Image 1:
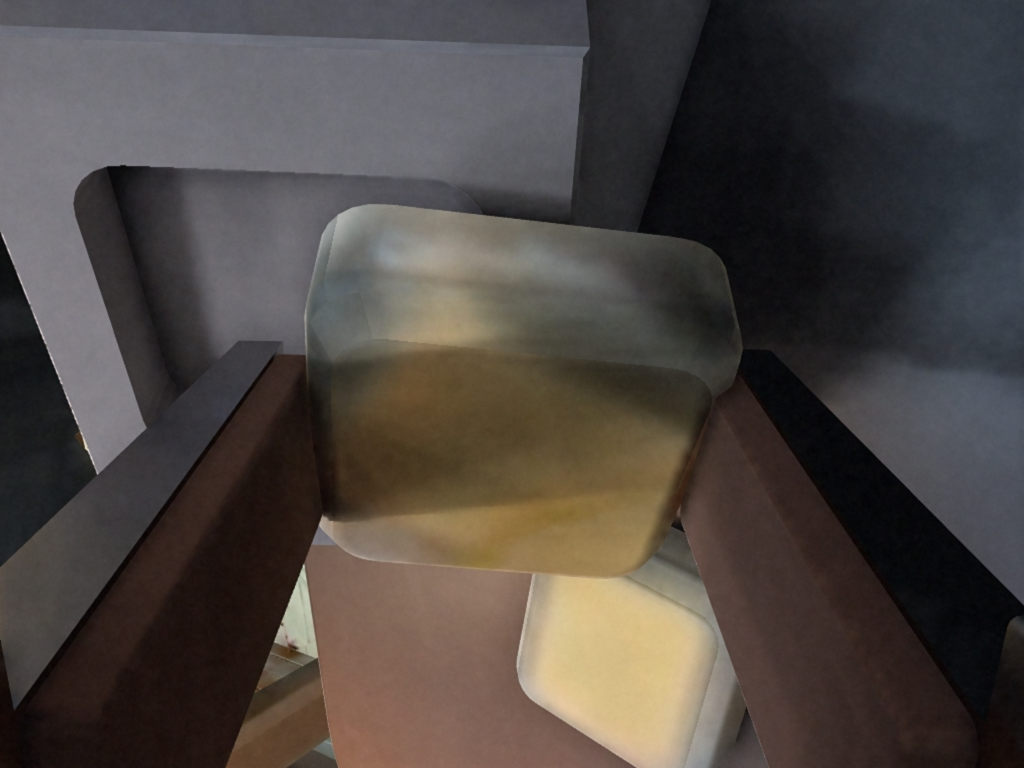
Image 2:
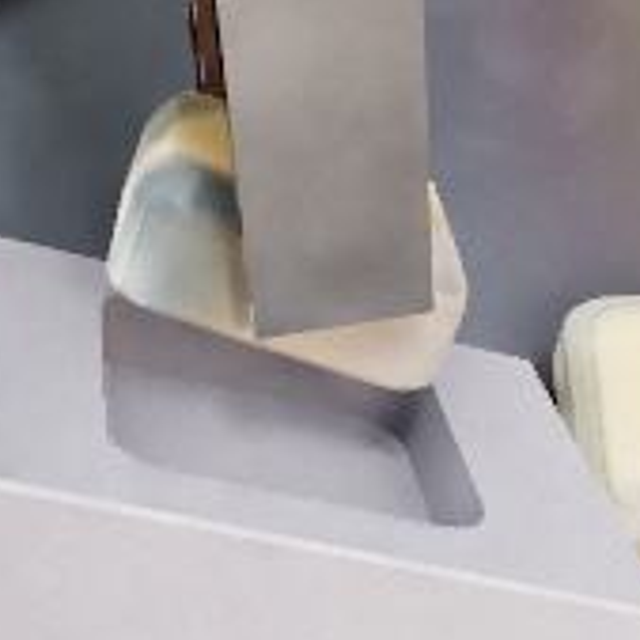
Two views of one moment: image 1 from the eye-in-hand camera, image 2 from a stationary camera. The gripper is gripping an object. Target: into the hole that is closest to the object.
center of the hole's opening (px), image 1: [299, 336]
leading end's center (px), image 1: [508, 362]
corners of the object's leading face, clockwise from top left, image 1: [320, 189], [741, 236], [646, 488], [325, 460]
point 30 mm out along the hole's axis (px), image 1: [222, 609]
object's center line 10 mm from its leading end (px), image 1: [507, 446]
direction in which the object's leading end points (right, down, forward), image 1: [0.01, -0.73, 0.69]
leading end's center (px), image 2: [266, 288]
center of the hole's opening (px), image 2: [284, 402]
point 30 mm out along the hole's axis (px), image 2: [390, 91]
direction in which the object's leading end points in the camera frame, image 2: [-0.33, 0.80, 0.50]
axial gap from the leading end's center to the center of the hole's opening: 3.0 mm
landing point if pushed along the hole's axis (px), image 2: [258, 314]
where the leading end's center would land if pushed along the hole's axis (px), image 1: [509, 340]
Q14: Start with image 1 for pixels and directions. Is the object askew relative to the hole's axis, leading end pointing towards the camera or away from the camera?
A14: towards
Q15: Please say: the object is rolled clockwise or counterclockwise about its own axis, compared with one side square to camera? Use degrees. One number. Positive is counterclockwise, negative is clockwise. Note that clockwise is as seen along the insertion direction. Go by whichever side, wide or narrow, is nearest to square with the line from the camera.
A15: -7
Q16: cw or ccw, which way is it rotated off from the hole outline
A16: cw
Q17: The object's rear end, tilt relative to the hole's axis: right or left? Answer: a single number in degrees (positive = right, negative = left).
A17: +1
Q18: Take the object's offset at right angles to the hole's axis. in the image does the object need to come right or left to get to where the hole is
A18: left
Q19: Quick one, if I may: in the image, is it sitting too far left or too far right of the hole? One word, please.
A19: right
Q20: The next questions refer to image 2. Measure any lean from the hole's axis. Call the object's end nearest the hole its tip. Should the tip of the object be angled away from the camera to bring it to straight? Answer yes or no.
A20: yes
